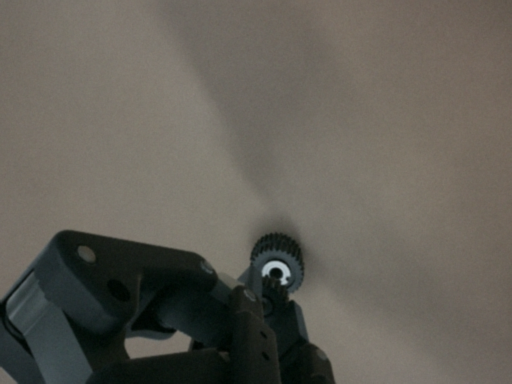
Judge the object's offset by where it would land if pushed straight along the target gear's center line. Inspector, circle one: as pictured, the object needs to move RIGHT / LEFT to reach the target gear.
Right
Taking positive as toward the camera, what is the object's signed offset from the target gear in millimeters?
+11 mm
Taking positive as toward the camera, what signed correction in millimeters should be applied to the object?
-11 mm
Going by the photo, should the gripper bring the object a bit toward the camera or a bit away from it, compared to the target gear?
A bit away from the camera, 11 mm.
